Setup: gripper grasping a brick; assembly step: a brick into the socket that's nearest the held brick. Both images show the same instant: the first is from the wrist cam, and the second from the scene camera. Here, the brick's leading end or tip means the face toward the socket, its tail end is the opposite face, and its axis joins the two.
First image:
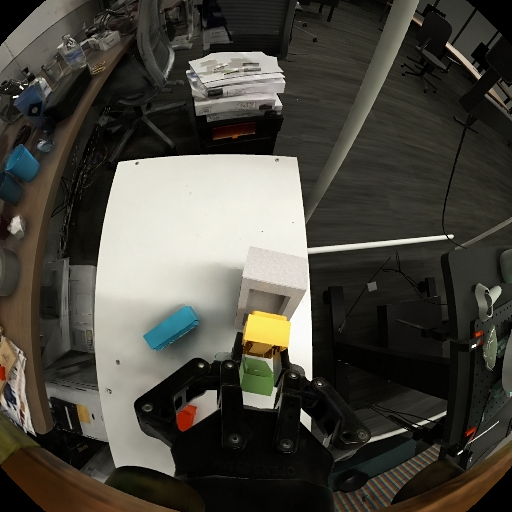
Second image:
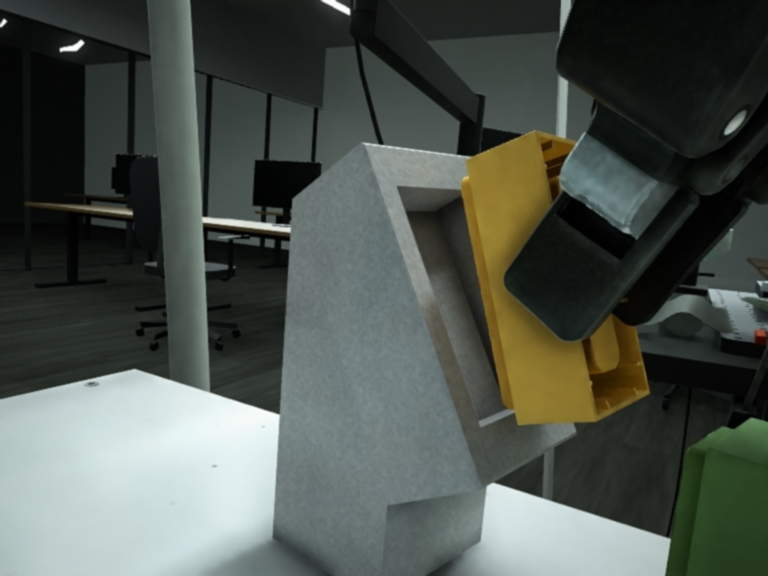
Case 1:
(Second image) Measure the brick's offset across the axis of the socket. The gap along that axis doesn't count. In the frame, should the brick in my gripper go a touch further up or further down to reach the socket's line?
up
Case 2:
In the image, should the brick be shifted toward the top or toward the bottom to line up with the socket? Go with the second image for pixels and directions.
Toward the top
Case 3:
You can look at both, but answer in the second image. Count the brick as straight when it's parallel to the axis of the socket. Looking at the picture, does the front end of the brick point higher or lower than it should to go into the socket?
higher
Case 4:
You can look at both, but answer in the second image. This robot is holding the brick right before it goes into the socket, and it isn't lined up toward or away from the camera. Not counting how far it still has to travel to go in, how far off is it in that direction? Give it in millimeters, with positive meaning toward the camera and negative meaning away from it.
-1.7 mm
